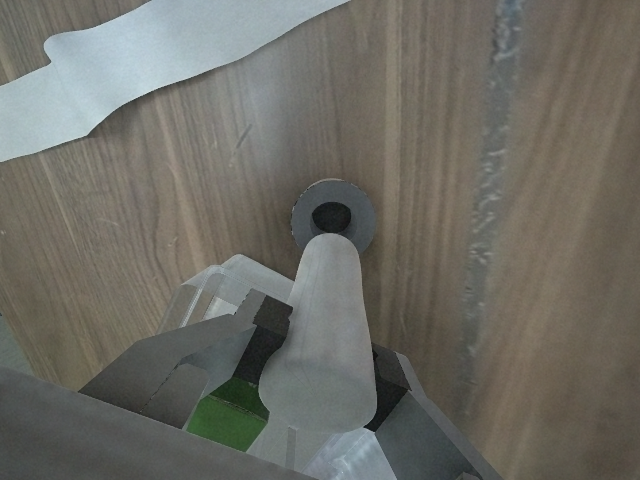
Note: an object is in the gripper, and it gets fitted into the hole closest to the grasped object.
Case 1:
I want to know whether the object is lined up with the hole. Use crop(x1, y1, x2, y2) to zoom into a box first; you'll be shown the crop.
crop(170, 120, 530, 480)
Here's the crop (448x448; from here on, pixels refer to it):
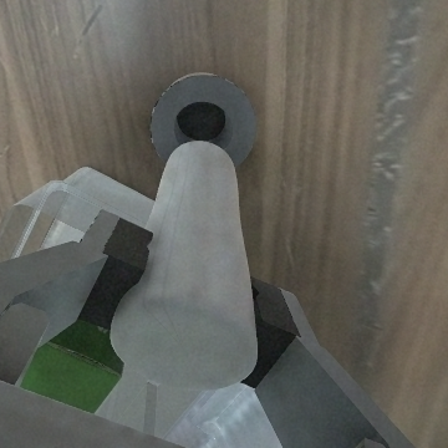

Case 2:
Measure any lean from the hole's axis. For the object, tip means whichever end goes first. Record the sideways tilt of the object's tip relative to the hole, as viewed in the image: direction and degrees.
Right, 6°

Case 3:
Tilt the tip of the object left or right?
Left

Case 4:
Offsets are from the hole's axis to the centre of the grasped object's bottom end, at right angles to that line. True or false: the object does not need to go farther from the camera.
True

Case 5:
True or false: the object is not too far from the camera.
False

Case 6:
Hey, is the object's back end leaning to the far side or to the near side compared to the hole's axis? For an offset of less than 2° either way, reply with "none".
far side
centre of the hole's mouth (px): (203, 129)
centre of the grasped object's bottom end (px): (201, 169)
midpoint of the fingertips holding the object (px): (187, 268)
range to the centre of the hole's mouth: 15.2 cm
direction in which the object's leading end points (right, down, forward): [0.09, -0.41, 0.91]

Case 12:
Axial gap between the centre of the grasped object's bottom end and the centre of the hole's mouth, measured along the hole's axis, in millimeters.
Can't tell exactly when looking along the axis: roughly 15 to 32 mm. A side view would settle it.
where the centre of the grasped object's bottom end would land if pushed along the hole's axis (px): (199, 151)
